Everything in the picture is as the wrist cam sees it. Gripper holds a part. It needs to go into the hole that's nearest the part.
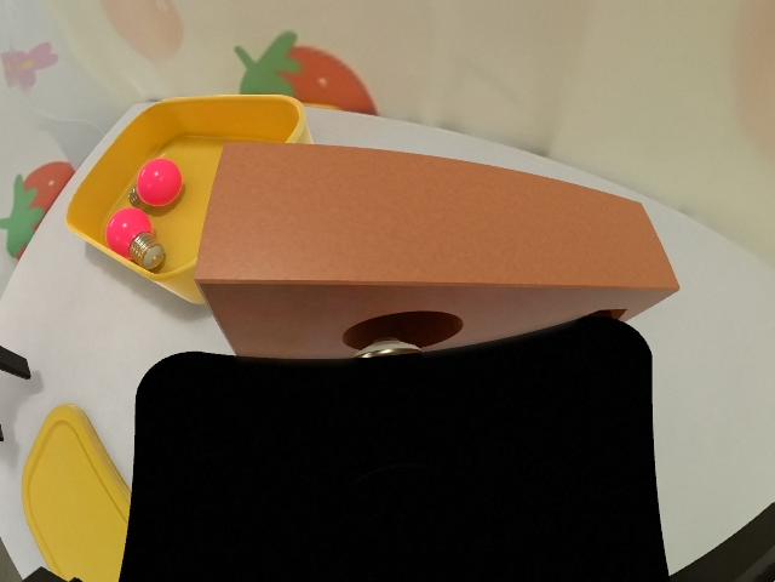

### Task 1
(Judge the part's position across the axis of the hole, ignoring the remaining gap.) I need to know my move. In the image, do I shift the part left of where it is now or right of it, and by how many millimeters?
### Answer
Right of it, 5.4 mm
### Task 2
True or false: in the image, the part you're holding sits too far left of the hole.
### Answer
True
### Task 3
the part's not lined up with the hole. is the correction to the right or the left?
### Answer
to the right
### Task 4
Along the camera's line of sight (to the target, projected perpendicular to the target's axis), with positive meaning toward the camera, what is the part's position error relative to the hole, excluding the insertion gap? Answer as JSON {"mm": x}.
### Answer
{"mm": 1.8}
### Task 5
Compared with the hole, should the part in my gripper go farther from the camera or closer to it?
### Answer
It should go farther from the camera.
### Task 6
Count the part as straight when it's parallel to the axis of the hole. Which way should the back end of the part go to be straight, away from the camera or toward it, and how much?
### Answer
Toward the camera, 3 degrees.
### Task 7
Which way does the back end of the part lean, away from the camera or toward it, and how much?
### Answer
Away from the camera, 3 degrees.
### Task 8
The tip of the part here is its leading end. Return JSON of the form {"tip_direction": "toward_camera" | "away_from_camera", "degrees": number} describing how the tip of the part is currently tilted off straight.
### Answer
{"tip_direction": "toward_camera", "degrees": 3}
